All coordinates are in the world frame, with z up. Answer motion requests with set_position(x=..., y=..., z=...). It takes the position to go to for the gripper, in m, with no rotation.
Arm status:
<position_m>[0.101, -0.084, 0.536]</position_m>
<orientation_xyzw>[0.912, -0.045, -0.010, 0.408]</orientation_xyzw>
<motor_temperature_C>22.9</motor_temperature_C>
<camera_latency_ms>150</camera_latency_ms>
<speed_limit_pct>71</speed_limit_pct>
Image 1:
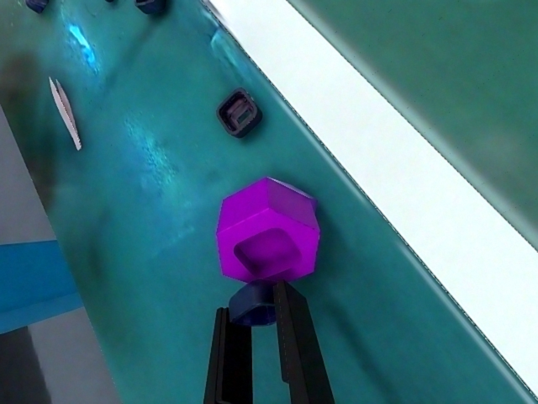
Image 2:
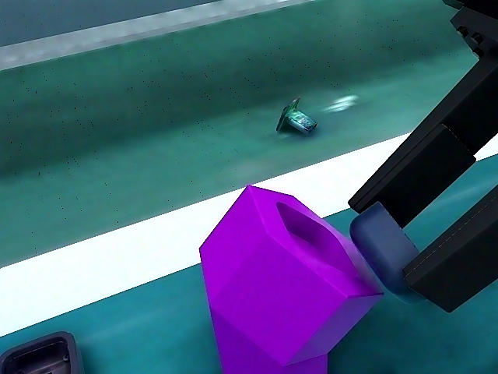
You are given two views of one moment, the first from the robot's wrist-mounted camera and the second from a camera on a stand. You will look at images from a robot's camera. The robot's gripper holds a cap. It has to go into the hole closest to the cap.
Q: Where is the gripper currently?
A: [0.101, -0.084, 0.536]
